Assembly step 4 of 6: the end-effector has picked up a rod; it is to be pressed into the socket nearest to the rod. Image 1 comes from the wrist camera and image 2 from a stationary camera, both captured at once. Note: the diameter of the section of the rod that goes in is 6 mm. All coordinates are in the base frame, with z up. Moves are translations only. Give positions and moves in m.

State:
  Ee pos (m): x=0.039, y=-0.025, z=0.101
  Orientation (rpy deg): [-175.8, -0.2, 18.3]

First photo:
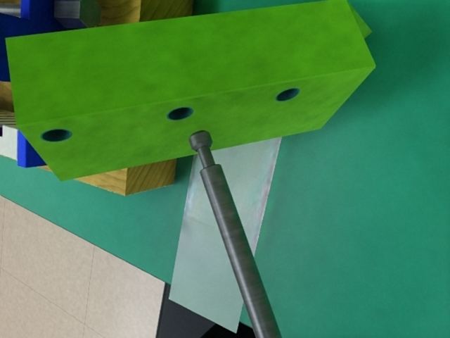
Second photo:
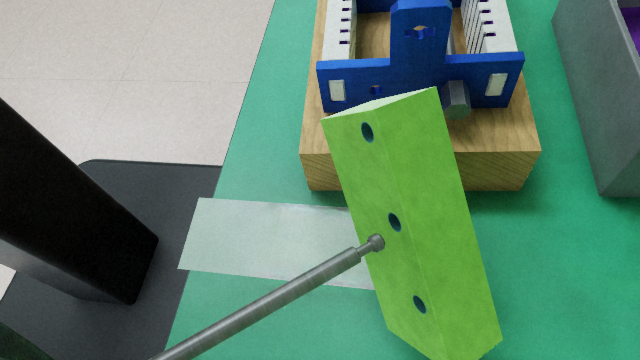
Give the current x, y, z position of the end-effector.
x=0.039, y=-0.025, z=0.101
